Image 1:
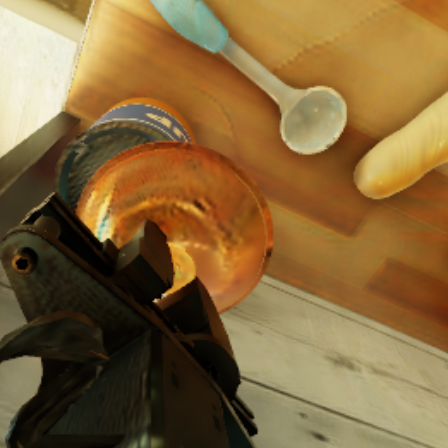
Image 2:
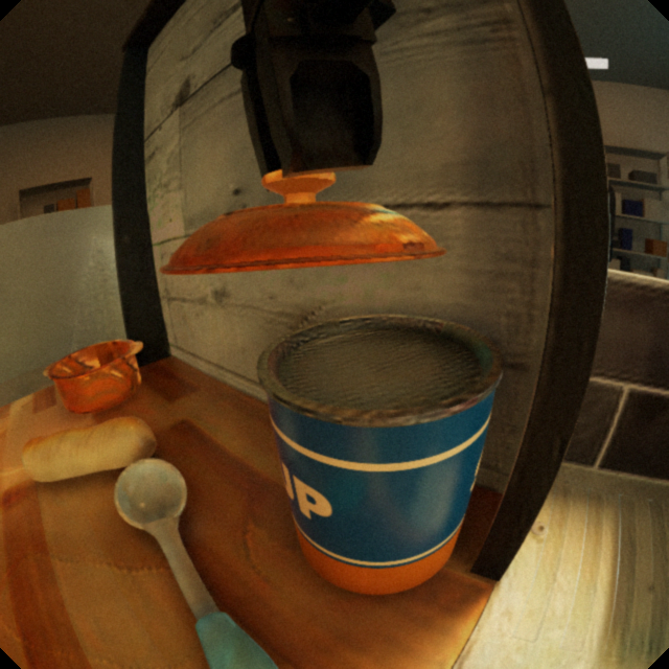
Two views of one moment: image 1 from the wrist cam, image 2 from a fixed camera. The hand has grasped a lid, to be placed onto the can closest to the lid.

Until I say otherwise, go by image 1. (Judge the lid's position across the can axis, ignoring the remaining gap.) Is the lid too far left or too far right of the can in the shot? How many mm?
Right, 26 mm
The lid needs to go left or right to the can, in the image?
Left
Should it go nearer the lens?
Yes
